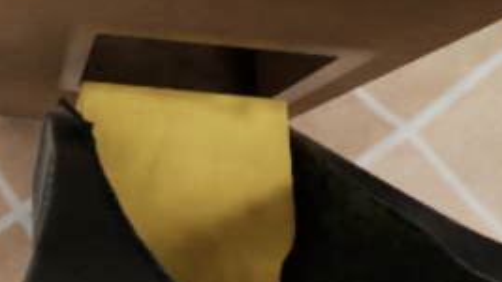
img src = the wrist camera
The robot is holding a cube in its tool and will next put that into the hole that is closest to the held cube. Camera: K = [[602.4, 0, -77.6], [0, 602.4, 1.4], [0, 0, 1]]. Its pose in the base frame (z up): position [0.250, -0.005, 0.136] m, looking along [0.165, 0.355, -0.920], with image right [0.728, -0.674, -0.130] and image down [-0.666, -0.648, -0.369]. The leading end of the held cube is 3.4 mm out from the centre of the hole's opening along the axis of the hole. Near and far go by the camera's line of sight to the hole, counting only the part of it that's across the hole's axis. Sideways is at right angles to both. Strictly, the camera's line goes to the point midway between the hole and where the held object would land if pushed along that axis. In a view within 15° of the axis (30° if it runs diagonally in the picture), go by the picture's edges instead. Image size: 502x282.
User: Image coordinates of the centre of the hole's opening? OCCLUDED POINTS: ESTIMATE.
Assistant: [186, 74]

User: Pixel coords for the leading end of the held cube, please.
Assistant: [164, 104]

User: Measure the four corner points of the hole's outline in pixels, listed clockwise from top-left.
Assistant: [96, 33], [343, 55], [256, 107], [77, 87]

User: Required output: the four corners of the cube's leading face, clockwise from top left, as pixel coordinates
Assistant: [81, 80], [288, 98], [232, 124], [75, 108]

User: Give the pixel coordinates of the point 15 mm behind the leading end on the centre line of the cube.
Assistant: [163, 181]

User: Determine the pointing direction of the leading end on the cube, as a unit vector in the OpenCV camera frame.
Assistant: [0.13, -0.95, 0.29]

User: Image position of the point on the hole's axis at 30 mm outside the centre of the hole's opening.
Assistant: [186, 245]

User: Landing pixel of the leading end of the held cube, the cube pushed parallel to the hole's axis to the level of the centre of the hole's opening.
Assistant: [164, 88]

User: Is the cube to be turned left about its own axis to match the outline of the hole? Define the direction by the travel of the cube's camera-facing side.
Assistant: No

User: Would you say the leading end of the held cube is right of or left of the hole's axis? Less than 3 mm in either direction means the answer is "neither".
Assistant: Left

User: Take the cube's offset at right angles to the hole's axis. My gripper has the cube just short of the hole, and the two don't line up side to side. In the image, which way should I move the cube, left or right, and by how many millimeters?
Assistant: Right, 3.8 mm

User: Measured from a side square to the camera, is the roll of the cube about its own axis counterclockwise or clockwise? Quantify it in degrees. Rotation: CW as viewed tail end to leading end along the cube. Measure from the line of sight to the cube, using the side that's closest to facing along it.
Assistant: 9° clockwise

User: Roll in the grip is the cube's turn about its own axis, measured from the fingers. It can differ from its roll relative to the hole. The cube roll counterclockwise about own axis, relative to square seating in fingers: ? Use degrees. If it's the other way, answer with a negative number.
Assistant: 13

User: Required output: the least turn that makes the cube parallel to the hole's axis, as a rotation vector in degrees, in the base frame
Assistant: [-2, 3, -1]

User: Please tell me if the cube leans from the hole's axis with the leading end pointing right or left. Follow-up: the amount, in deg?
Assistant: 0°

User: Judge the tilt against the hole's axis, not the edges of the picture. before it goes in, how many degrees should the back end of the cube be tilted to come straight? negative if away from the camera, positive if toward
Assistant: +4°

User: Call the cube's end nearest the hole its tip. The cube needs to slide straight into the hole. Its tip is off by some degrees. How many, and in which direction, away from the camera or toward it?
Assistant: 4 degrees, toward the camera.

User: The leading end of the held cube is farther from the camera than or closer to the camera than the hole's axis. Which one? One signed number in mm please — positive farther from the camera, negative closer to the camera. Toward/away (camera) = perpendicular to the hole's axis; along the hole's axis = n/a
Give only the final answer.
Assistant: 10.6

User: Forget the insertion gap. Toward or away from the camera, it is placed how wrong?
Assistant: Too far away from the camera

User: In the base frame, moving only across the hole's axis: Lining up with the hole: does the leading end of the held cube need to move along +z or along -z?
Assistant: +z

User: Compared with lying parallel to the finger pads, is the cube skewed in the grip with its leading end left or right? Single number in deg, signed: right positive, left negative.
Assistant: 5
